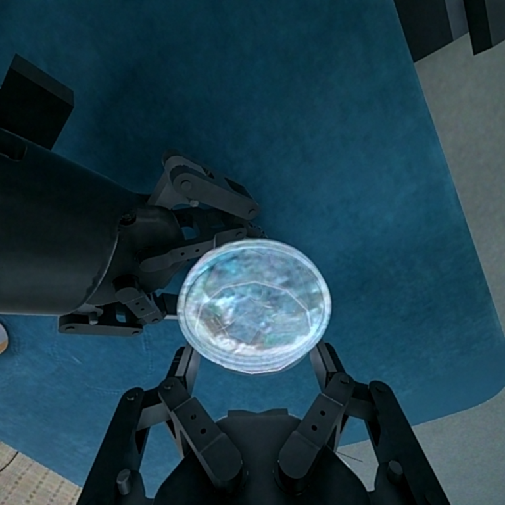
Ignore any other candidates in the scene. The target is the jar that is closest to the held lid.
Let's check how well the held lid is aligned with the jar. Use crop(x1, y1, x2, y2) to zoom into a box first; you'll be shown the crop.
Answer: crop(60, 150, 360, 450)
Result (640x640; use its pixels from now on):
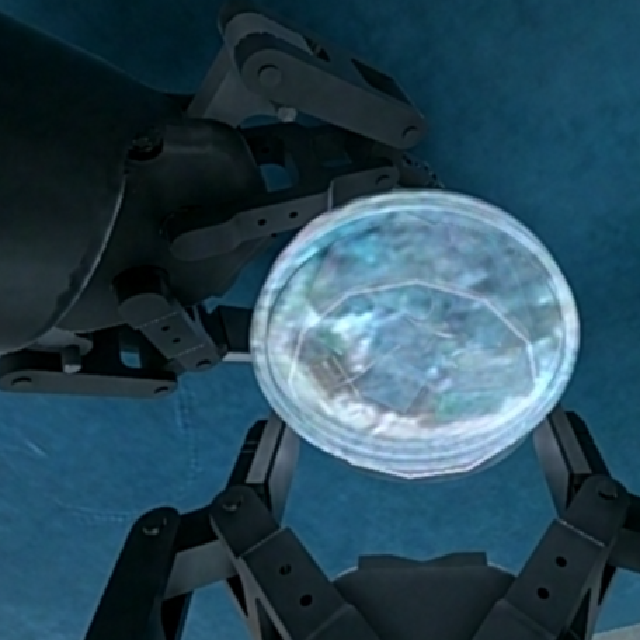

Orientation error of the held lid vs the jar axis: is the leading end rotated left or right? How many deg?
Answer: left, 4°

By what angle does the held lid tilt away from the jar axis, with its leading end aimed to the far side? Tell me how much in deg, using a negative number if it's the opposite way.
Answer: -1

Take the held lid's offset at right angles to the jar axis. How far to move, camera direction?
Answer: 32.1 mm away from the camera.

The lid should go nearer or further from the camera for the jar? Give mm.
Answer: Further, 32.1 mm.
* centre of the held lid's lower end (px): [414, 331]
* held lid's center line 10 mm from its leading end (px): [415, 351]
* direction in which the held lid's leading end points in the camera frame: [-0.02, -0.42, 0.91]
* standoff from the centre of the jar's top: 8.6 mm
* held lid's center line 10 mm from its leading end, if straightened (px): [413, 351]
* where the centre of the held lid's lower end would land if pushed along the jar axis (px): [415, 316]
